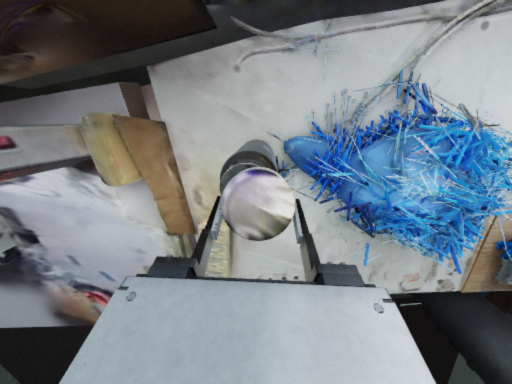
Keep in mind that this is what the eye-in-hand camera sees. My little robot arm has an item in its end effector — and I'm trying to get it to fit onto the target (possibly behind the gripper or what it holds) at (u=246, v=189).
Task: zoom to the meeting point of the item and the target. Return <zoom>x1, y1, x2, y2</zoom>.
<zoom>190, 120, 330, 260</zoom>
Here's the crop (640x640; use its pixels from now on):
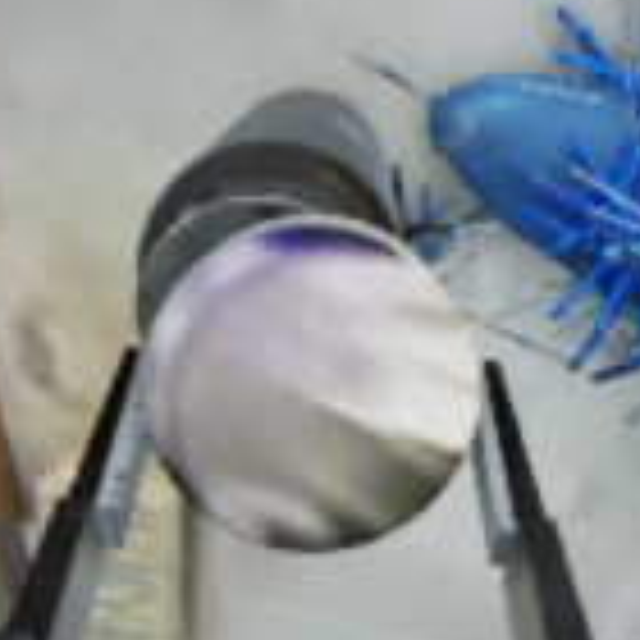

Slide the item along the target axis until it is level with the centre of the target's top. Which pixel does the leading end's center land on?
(314, 347)

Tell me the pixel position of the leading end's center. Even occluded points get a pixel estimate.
(312, 364)

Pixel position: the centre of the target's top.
(257, 317)

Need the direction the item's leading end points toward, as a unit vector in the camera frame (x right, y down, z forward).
[0.05, -0.22, 0.97]

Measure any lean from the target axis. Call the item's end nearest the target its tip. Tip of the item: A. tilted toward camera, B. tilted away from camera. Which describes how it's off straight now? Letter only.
B

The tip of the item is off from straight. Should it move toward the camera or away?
toward

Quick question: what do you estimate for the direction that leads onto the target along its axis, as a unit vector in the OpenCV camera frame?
[0.06, -0.35, 0.93]

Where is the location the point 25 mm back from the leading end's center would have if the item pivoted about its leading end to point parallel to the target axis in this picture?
(306, 413)

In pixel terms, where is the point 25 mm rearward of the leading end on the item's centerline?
(308, 396)

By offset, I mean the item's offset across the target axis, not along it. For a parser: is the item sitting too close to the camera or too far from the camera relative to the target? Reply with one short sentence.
It is too far from the camera.

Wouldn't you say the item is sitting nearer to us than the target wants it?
No

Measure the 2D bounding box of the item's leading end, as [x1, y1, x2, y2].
[165, 214, 463, 502]

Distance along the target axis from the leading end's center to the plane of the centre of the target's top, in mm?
Hard to tell from this far: about 0 to 19 mm. A closer look would help.
